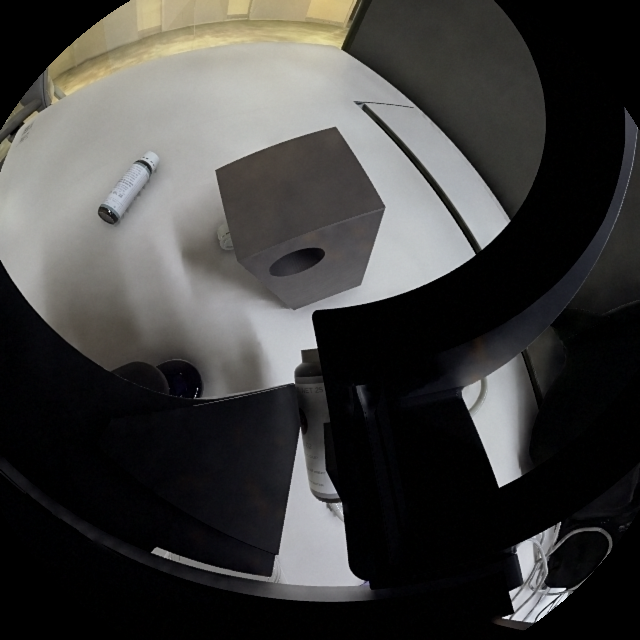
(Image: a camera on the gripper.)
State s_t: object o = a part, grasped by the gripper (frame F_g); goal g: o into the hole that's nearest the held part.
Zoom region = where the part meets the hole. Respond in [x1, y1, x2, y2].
[200, 160, 590, 550]
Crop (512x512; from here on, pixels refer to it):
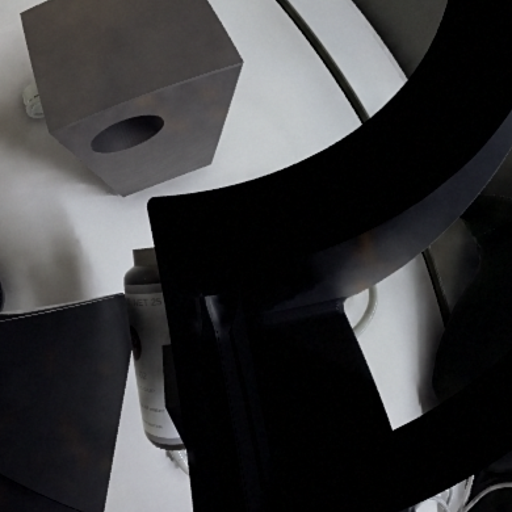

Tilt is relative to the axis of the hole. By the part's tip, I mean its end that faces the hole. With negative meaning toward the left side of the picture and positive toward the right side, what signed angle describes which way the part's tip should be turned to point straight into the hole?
-14°

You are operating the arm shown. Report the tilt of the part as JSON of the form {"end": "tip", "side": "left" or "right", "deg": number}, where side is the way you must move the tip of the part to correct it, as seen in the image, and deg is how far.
{"end": "tip", "side": "left", "deg": 14}

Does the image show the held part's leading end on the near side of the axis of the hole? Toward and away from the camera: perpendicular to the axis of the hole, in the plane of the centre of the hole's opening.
No

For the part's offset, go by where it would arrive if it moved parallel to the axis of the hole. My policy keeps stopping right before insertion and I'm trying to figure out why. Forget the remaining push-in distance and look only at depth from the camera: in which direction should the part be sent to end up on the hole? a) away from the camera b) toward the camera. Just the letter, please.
b

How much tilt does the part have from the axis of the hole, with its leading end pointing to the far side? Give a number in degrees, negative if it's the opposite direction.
-1

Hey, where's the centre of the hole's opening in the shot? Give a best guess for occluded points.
[127, 135]

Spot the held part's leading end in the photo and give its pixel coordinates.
[156, 247]

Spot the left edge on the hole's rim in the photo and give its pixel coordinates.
[91, 148]

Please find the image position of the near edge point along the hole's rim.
[123, 120]

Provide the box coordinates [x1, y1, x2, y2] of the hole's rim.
[90, 115, 164, 152]

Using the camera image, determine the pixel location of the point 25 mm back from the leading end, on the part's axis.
[165, 321]

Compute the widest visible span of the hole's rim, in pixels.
78 px

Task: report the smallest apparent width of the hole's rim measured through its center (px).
28 px

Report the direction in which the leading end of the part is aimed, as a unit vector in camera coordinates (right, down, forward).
[-0.11, -0.99, 0.11]

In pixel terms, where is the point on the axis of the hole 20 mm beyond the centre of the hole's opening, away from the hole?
[148, 192]

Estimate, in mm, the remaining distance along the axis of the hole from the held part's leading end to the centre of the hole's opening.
36.4 mm

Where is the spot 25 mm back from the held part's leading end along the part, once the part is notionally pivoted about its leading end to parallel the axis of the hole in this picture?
[182, 317]

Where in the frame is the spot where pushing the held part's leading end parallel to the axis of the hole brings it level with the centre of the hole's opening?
[120, 147]
